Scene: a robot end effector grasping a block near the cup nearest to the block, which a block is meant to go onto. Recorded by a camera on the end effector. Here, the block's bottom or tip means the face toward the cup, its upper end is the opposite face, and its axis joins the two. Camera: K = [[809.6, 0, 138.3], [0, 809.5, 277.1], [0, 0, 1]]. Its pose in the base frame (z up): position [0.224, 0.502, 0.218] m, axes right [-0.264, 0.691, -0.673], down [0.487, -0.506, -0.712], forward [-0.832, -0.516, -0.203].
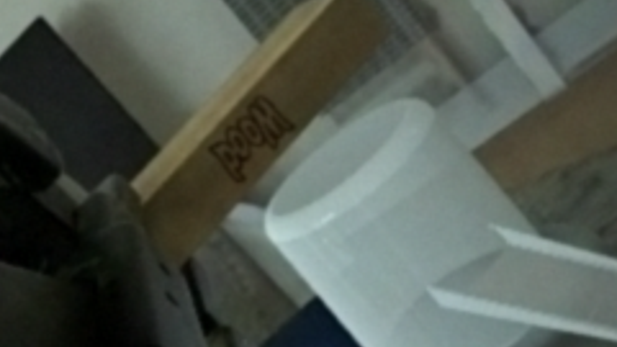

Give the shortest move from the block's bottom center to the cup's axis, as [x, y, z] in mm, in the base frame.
[-6.0, 11.1, 0.0]
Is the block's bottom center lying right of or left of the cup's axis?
Left
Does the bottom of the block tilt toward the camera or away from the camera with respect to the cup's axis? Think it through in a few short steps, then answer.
If it were straight, the block would be seen about 79° from end-on
It's seen about 74° from end-on
Its upper end leans 79 - 74 = 5° toward the camera, so its bottom points away from the camera
=> Away
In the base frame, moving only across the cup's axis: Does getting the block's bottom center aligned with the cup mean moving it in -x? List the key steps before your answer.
Move right ≈ 12.4 mm, along [-0.31, 0.95, 0.00]
Move away from the camera ≈ 2.3 mm, along [-0.95, -0.31, 0.00]
x: 12.4 × -0.31 + 2.3 × -0.95 = -6.0 mm
=> Yes
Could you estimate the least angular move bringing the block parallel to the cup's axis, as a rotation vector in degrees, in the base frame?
[1, -4, 0]
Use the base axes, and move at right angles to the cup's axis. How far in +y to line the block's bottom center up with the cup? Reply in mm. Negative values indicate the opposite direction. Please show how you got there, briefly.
Move right ≈ 12.4 mm, along [-0.31, 0.95, 0.00]
Move away from the camera ≈ 2.3 mm, along [-0.95, -0.31, 0.00]
y: 12.4 × 0.95 + 2.3 × -0.31 = 11.1 mm
=> 11.1
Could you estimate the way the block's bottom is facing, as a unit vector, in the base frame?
[-0.08, -0.02, -1.00]
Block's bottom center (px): [257, 157]
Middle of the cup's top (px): [335, 159]
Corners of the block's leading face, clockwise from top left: [330, 53], [394, 30], [166, 284], [127, 277]
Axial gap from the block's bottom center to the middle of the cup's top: 12.3 mm
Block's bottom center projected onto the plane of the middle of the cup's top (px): [292, 198]
